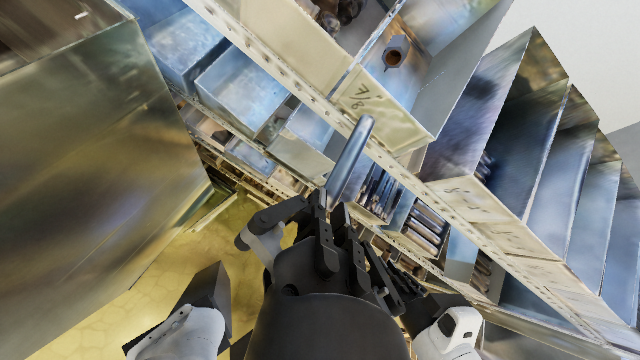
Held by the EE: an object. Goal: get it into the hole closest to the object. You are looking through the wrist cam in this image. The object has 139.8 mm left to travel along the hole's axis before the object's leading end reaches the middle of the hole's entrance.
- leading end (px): (368, 119)
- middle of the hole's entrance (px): (393, 57)
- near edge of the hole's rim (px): (396, 50)
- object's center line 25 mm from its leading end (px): (360, 135)
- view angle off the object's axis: 55°
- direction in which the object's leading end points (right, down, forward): [0.45, -0.86, 0.23]
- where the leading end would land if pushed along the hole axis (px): (394, 54)
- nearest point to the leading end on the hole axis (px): (367, 122)
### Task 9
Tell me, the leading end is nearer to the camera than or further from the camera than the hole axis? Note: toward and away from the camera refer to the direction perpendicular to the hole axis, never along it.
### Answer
nearer
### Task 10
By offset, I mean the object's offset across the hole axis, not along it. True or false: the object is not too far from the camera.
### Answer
True
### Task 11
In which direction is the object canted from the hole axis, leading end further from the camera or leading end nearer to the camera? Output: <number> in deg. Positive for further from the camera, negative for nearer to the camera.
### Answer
-8
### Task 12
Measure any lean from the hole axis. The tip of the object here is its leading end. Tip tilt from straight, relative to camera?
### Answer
8° toward the camera.
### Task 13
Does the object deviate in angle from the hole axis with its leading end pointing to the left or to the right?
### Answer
right
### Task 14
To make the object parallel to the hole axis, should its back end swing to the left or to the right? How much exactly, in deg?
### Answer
4° right
